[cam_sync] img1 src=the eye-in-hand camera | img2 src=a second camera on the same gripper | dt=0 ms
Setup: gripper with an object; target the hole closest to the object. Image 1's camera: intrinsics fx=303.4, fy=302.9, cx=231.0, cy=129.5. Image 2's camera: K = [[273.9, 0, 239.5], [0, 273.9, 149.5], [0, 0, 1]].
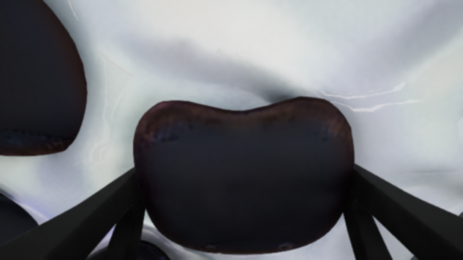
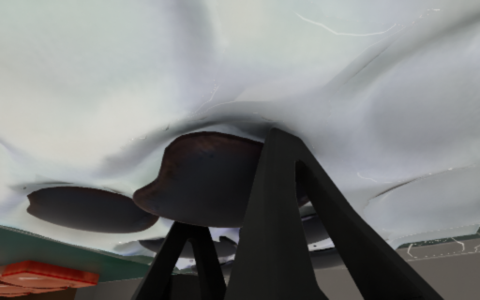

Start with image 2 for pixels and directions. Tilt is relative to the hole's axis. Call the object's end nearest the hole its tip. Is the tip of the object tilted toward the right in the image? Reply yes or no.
no
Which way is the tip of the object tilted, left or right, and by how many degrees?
Left, 1.5 degrees
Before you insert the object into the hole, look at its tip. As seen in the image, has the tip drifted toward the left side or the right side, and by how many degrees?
The left side, 1.5 degrees
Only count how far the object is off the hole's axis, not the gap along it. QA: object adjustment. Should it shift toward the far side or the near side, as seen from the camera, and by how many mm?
Far side, 8.9 mm
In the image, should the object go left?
No
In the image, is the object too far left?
Yes
